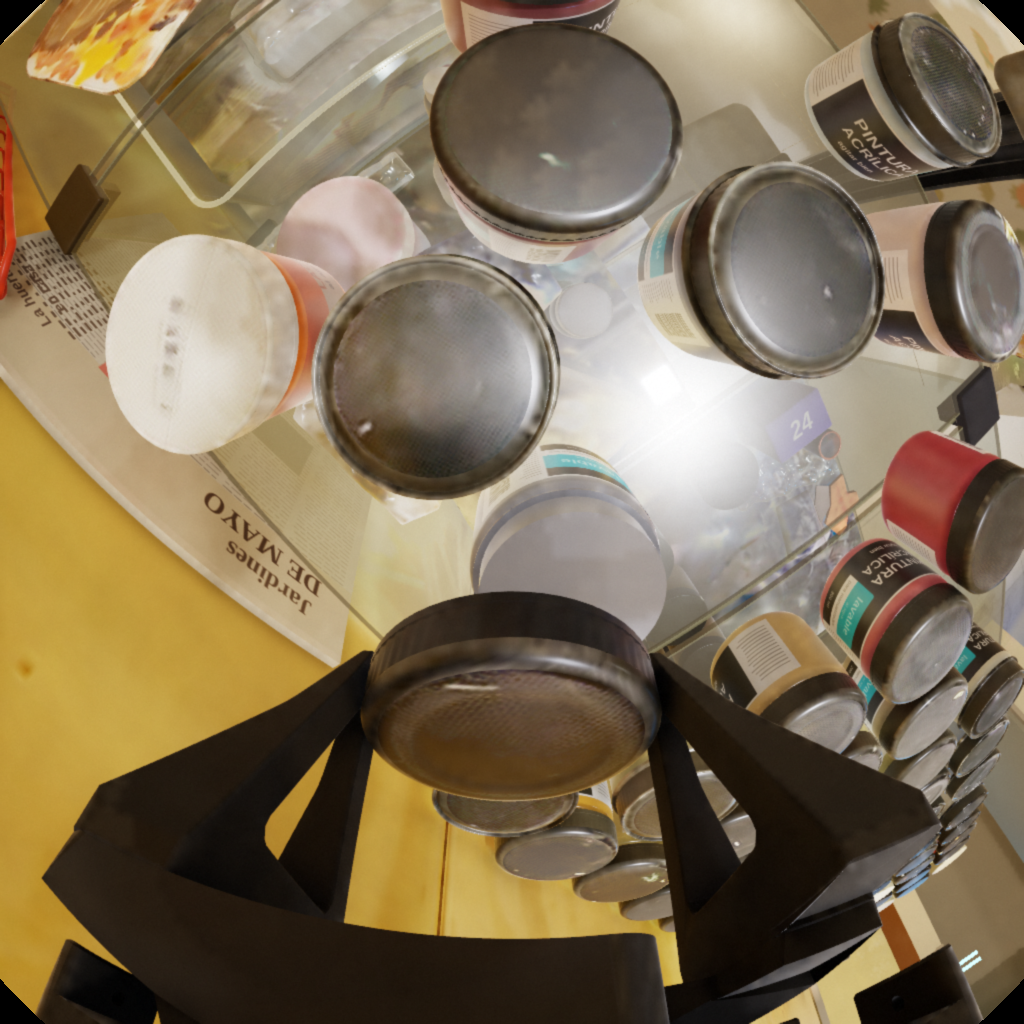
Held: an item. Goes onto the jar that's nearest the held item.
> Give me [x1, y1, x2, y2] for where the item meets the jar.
[300, 370, 880, 950]
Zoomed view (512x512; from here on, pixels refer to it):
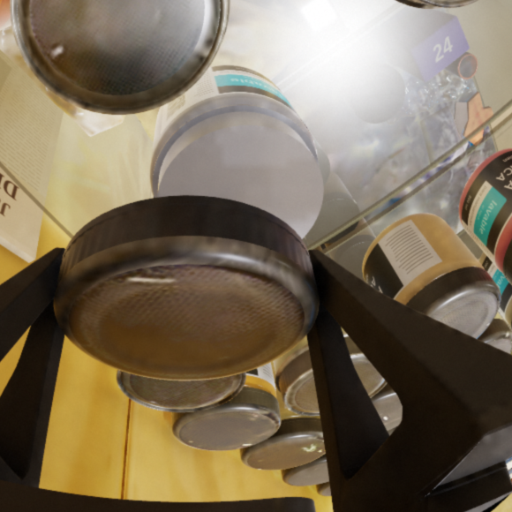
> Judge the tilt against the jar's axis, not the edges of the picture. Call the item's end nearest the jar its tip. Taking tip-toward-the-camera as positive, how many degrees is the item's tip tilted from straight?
10 degrees
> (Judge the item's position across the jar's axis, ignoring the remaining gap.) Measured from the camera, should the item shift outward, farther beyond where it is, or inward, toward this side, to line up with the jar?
Outward
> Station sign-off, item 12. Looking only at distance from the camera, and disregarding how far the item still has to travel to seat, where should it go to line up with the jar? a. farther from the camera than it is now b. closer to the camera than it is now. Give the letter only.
a
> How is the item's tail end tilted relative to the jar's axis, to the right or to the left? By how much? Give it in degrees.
2 degrees left
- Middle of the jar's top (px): (242, 203)
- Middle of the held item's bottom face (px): (186, 287)
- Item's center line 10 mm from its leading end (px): (186, 317)
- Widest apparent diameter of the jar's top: 169 px
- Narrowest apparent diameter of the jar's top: 140 px
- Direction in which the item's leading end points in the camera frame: [-0.01, -0.54, 0.84]
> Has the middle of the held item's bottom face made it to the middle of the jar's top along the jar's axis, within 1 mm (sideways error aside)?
No
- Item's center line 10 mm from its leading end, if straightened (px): (186, 313)
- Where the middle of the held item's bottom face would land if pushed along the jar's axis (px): (184, 204)
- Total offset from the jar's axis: 21 mm
